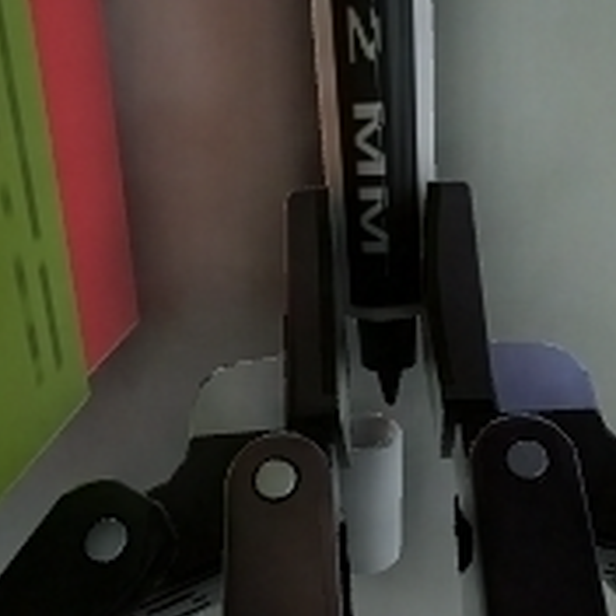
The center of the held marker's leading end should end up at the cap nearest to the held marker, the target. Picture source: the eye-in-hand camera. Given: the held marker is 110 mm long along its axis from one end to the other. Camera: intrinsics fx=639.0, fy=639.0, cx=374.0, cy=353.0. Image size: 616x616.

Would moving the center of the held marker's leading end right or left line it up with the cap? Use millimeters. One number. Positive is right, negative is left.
-6.5
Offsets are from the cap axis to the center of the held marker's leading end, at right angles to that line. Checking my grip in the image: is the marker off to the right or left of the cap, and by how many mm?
Right, 6.5 mm
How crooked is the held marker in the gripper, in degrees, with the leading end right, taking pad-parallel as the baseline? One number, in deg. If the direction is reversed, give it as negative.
0
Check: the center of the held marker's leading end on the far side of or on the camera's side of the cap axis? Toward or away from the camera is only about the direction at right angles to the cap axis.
Camera's side
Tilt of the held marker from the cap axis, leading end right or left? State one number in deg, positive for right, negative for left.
1
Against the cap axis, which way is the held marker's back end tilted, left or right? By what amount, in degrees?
1 degree left
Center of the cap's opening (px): (356, 430)
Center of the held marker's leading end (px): (390, 402)
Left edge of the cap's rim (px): (323, 432)
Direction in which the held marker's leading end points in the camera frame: [0.05, 0.93, 0.37]
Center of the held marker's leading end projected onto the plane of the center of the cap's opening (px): (391, 434)
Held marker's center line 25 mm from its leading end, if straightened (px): (386, 265)
